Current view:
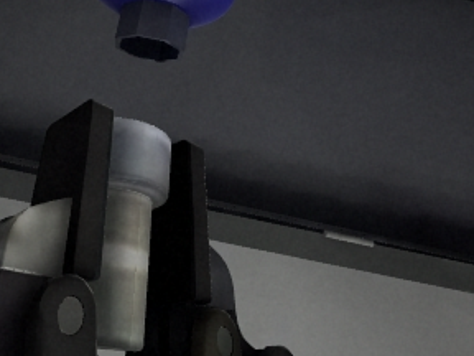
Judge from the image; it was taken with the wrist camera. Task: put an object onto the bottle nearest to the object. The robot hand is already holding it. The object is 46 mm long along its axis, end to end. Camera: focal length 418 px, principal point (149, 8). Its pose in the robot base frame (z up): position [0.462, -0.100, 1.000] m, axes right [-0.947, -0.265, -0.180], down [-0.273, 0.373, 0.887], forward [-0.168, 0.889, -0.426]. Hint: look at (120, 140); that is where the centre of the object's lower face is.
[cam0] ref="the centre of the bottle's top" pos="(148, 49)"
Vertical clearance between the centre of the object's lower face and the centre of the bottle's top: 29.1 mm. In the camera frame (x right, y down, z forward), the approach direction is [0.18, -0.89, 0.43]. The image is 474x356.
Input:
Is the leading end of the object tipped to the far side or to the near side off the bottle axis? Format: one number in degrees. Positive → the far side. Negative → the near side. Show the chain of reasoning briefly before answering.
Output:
If it were straight, the object would be seen about 83° from end-on
It's seen about 67° from end-on
Its back end leans 83 - 67 = 16° to the near side, so its leading end points to the far side
=> 16

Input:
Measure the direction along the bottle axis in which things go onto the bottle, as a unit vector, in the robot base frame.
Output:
[0.00, 0.00, -1.00]

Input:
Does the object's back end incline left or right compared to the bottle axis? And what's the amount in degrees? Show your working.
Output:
Leading end at (120, 140)
30 mm back along its center line: (106, 262)
If it were straight, that would be at (95, 262)
The difference has a component of 11.1 px right
At about 4.1 px/mm, that's 11.1 / 4.1 = 2.7 mm
Its back end leans asin(2.7 / 30) = 5° that way, so its leading end points left
=> 5 degrees right

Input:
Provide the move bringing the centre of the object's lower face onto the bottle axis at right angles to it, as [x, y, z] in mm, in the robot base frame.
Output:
[-3.4, 1.6, 0.0]

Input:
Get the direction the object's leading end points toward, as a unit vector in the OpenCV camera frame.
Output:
[0.06, -0.75, 0.65]

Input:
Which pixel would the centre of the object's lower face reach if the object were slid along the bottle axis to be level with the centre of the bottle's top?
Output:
(139, 45)
